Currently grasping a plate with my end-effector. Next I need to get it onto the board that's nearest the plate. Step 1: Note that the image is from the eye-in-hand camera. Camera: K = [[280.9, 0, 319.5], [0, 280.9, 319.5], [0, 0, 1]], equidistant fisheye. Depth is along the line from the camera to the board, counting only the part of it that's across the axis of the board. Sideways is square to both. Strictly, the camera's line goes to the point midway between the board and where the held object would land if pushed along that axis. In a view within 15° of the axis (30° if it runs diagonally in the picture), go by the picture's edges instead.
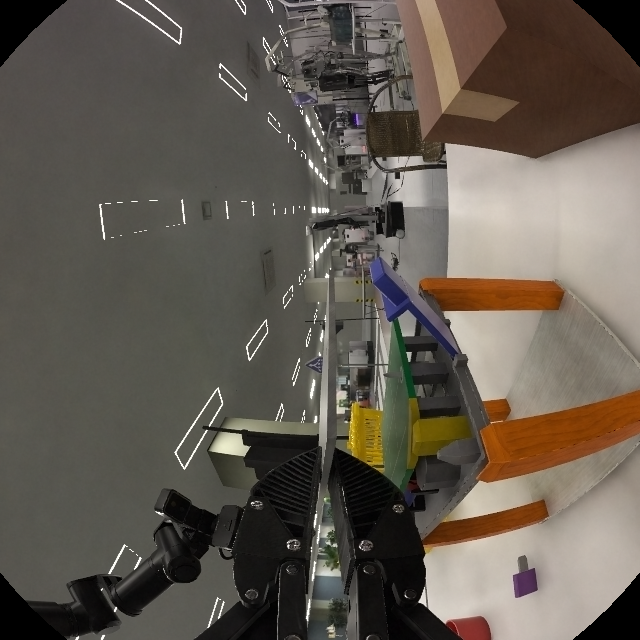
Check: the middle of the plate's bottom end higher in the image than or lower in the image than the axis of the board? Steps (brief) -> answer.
Leading end at [327, 404], board at [391, 431]
Gap along the axis ≈ 45.6 mm
Pushed straight on, it lands at [392, 403]
Its miss has a component of 27.3 px up in the image
Scale that way ≈ 1.39 px/mm
Offset = 27.3 / 1.39 = 19.6 mm
Final answer: higher
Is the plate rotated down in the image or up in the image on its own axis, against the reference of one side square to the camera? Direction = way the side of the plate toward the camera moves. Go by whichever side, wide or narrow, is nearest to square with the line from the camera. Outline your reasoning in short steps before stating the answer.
Across its leading end, its midline runs from [325, 491] to [328, 342]
Square to the camera, that would run from [323, 490] to [331, 318]
So it's rolled about 34° up in the image
Final answer: up
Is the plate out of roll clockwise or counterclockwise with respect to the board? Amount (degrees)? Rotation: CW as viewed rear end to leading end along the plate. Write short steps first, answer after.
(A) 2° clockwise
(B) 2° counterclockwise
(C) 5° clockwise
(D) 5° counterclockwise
Across its leading end, its midline runs from [325, 491] to [328, 342]
Matched to the board, that would run from [326, 488] to [328, 348]
So it's rolled about 5° clockwise
Final answer: C
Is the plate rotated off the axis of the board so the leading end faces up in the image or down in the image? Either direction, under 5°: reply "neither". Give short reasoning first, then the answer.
Leading end at [327, 404]
10 mm back along its center line: [313, 403]
If it were straight, that would be at [313, 404]
The difference has a component of 0.3 px up in the image
At about 1.4 px/mm, that's 0.3 / 1.4 = 0.2 mm
Its rear end leans asin(0.2 / 10) = 1° that way, so its leading end points down in the image
Final answer: neither
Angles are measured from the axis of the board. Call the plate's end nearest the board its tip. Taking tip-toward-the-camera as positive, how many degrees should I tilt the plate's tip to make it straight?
8 degrees
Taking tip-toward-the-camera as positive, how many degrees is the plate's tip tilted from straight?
-8 degrees
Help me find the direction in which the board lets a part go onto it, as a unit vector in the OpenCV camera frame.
[0.99, -0.02, -0.12]
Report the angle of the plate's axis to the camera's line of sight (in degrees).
88
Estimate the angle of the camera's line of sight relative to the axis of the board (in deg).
82
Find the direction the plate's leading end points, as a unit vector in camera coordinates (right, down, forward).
[1.00, 0.05, 0.00]
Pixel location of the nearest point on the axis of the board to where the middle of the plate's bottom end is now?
[327, 431]
